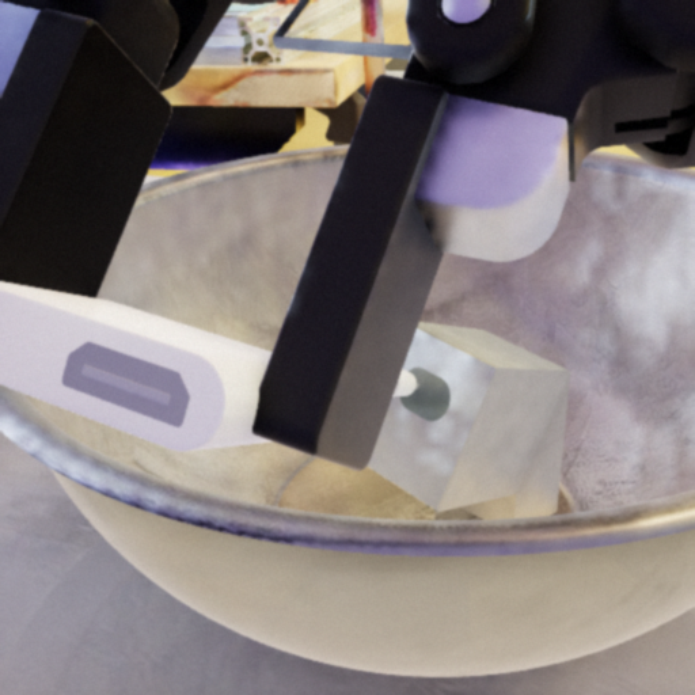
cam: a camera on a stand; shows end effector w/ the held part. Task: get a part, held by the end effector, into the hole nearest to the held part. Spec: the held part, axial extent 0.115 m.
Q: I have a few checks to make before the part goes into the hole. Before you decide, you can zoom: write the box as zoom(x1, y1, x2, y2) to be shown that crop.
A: zoom(320, 300, 460, 440)
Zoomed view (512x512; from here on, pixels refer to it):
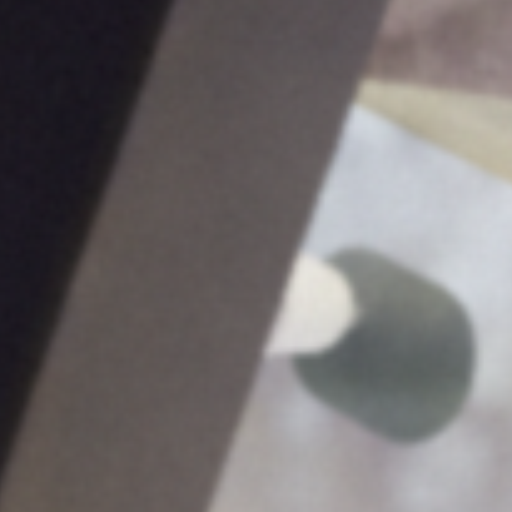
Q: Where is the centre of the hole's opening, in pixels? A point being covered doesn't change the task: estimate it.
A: [380, 345]
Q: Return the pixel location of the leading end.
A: [315, 295]
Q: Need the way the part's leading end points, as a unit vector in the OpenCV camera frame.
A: [0.34, 0.06, 0.94]
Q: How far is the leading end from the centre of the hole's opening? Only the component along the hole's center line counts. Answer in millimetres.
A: 0.6 mm
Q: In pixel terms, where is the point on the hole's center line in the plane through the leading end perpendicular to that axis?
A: [375, 345]
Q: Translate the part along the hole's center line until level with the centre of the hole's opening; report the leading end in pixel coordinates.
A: [321, 295]
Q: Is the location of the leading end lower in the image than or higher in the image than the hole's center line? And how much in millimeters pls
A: 2.9 mm higher
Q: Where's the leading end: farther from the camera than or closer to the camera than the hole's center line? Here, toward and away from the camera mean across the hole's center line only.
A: Farther
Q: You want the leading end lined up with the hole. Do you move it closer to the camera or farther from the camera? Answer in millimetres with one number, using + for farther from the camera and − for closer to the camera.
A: -4.1
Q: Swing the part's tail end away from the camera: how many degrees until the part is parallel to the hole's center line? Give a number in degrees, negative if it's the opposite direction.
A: 15
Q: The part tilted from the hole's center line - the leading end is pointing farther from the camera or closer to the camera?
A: Farther
